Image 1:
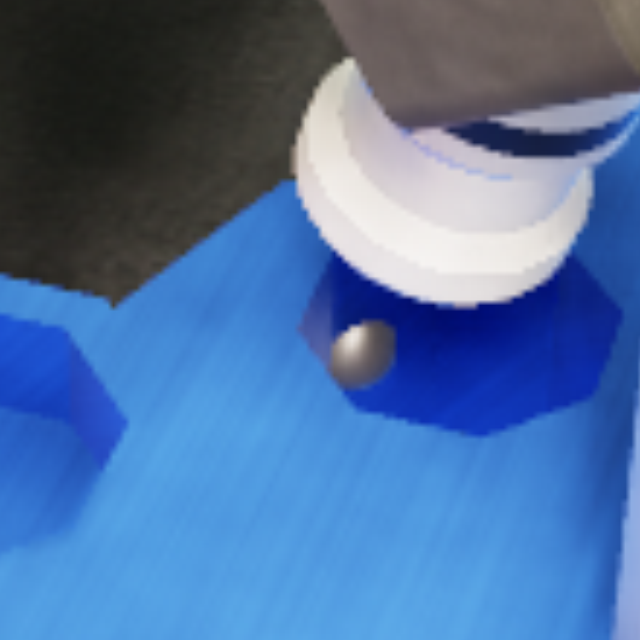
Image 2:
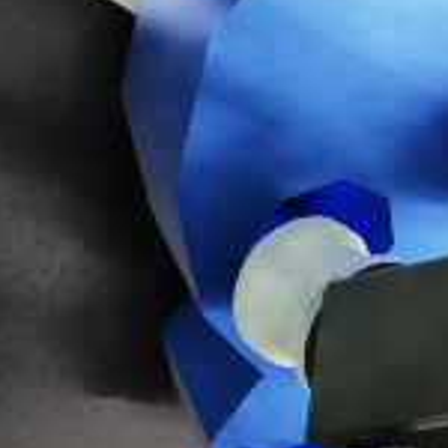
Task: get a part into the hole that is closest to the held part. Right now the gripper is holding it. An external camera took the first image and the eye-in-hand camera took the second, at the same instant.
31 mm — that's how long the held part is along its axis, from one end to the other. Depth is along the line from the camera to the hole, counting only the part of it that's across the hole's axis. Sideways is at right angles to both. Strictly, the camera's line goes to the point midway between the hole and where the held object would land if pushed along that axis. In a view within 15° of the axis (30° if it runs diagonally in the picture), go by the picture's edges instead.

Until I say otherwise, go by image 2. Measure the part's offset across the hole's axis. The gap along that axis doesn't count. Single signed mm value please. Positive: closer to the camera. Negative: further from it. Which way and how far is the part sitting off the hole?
2.5

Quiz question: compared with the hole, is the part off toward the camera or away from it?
Toward it

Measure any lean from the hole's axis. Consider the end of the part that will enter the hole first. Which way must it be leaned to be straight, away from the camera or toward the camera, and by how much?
Toward the camera, 4°

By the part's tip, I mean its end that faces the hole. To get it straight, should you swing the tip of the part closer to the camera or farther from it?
closer
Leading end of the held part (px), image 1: (430, 199)
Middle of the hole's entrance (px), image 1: (462, 322)
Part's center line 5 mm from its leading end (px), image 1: (453, 149)
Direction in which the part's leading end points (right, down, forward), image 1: [-0.32, 0.62, 0.72]
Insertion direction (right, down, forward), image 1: [-0.07, 0.76, 0.64]
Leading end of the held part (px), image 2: (291, 281)
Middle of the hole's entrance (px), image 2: (323, 246)
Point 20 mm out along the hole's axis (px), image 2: (389, 350)
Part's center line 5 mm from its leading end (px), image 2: (315, 298)
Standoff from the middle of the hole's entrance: 4.9 mm
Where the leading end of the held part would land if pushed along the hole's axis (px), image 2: (277, 257)
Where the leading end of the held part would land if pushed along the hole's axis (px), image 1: (427, 258)
